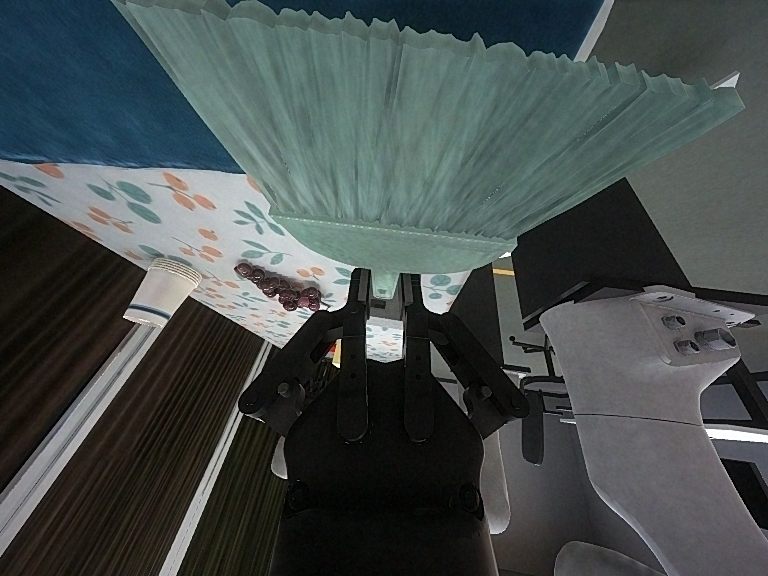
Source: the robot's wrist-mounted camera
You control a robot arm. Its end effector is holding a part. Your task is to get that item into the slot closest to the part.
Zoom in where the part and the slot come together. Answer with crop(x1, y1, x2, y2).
crop(340, 220, 440, 320)
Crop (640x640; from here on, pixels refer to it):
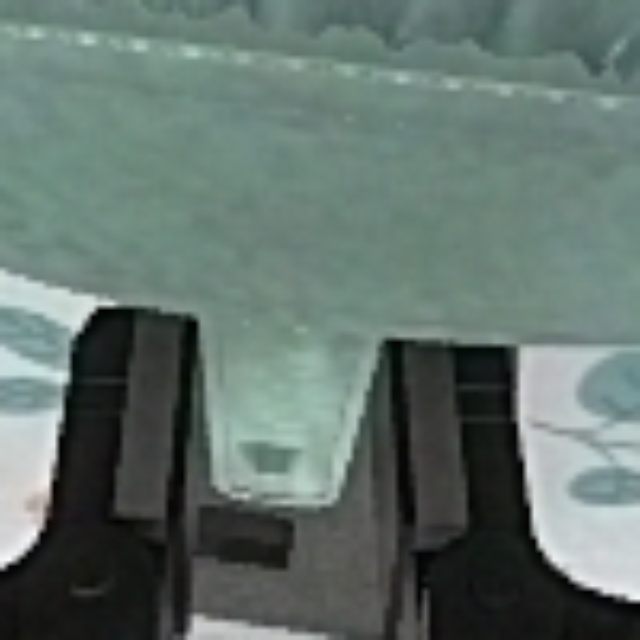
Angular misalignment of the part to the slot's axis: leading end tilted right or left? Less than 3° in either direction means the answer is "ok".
ok
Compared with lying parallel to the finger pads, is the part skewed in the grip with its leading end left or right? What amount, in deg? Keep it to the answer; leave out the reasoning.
2° left
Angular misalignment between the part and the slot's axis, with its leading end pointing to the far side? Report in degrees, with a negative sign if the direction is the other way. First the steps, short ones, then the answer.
If it were straight, the part would be seen about 27° from end-on
It's seen about 15° from end-on
Its tail end leans 27 - 15 = 12° to the near side, so its leading end points to the far side
Final answer: +12
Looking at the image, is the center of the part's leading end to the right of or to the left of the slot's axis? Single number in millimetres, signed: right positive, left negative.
+6.2
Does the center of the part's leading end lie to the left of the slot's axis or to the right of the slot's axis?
Right
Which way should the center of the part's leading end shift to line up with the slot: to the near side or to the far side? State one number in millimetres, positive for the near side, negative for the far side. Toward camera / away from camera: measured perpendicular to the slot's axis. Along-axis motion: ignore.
-2.4
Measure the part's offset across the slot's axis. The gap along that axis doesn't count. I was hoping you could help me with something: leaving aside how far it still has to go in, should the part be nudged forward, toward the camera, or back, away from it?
back
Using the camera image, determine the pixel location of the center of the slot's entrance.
(231, 535)
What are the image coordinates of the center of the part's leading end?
(277, 480)
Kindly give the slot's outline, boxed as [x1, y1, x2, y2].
[166, 499, 295, 571]
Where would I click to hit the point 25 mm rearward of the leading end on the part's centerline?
(285, 432)
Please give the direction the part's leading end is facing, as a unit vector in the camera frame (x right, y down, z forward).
[-0.05, 0.29, 0.95]
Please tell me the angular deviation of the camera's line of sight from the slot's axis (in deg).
24
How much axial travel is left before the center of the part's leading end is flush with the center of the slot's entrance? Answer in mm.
Can't tell exactly at this size: roughly 20 to 46 mm. A closer look would settle it.
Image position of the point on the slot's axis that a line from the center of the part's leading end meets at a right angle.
(239, 461)
